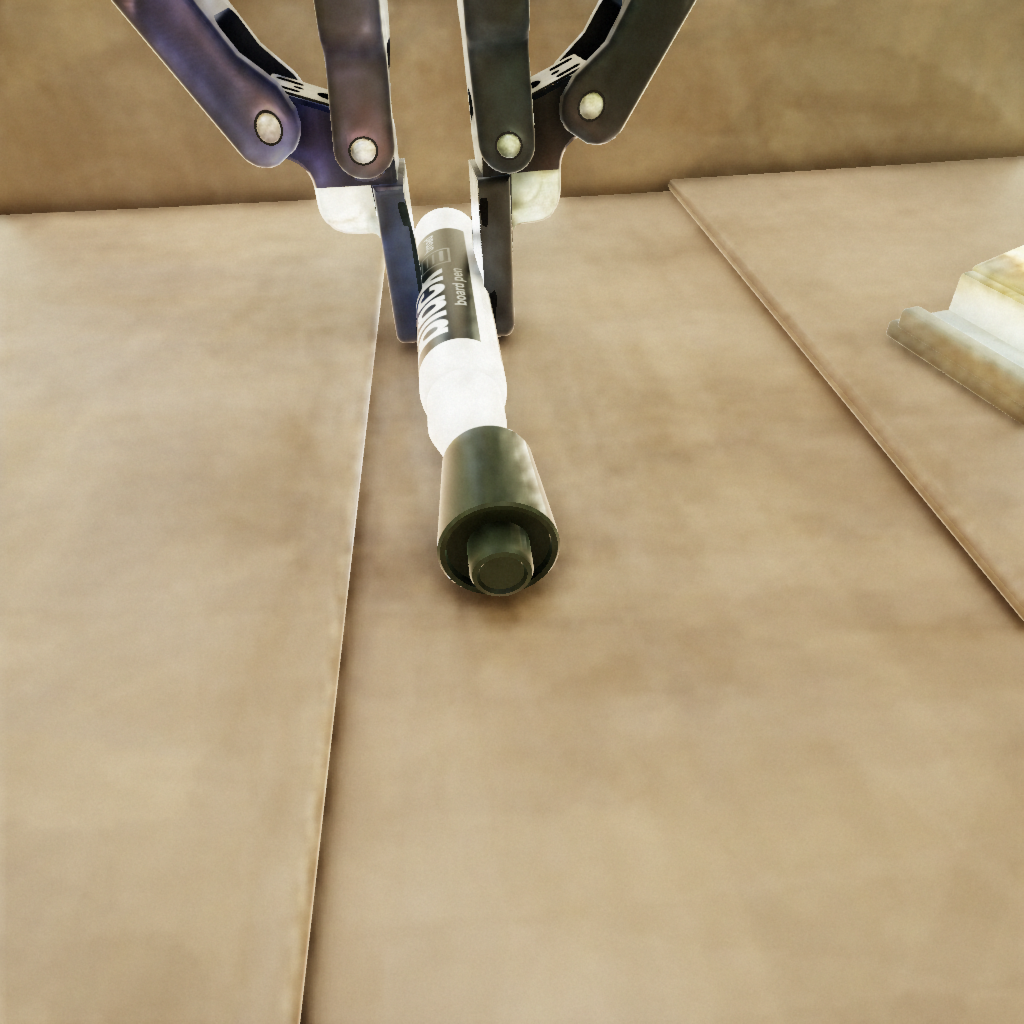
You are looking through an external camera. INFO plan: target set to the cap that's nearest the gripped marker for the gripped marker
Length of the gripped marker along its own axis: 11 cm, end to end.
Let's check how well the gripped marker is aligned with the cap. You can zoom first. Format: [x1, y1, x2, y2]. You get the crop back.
[380, 290, 640, 550]
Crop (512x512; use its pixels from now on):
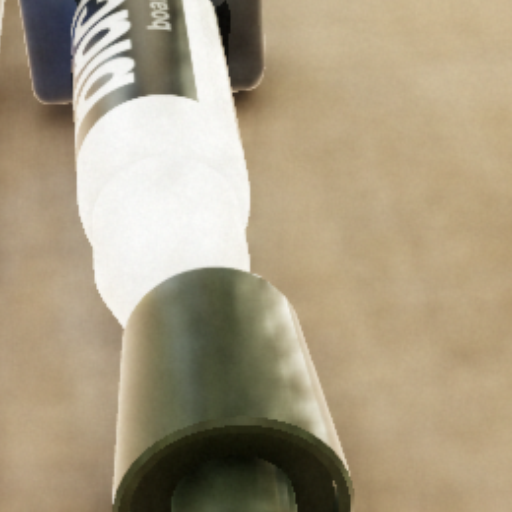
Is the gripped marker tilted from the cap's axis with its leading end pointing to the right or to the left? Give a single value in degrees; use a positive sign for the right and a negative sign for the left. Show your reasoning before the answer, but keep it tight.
Leading end at (179, 329)
50 mm back along its center line: (150, 81)
If it were straight, that would be at (153, 78)
The difference has a component of 2.6 px to the left
At about 8.83 px/mm, that's 2.6 / 8.83 = 0.3 mm
Its back end leans asin(0.3 / 50) = 0° that way
Answer: 0
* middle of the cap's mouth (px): (211, 340)
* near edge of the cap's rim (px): (203, 268)
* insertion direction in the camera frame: [0.10, 0.62, -0.77]
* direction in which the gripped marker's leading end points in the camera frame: [0.11, 0.62, -0.78]
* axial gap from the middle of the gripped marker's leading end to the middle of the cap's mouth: 2.4 mm
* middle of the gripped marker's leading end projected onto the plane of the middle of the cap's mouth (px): (180, 345)
